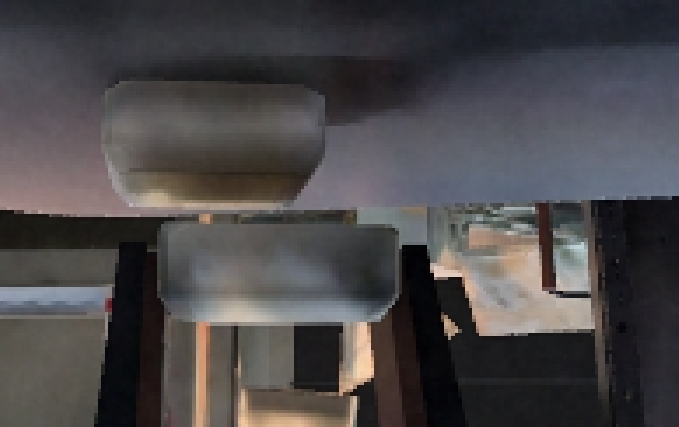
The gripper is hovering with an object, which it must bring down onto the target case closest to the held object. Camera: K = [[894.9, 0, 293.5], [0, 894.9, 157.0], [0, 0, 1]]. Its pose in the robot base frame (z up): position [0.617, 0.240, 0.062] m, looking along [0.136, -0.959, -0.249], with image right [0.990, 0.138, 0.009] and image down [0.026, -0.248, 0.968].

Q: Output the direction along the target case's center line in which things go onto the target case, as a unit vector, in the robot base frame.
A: [0.00, 0.00, -1.00]

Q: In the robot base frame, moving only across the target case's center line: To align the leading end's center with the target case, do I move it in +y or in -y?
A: -y

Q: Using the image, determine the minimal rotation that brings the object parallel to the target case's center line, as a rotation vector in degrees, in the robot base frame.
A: [-9, 0, 0]

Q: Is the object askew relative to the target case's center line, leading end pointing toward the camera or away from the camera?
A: toward

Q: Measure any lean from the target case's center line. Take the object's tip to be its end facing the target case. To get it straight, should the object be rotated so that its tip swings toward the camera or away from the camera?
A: Away from the camera

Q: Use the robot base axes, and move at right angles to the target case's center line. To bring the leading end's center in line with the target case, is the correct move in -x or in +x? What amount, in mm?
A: 9 mm -x

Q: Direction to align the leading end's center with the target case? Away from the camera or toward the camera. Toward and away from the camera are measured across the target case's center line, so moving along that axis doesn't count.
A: away
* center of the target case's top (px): (211, 192)
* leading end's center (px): (273, 225)
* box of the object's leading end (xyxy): [158, 221, 407, 228]
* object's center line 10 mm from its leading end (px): (272, 291)
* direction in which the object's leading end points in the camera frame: [0.01, -1.00, 0.09]
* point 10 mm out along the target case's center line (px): (210, 254)
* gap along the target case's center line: 7 mm
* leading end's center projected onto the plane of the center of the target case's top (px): (273, 181)
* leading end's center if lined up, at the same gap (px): (210, 234)
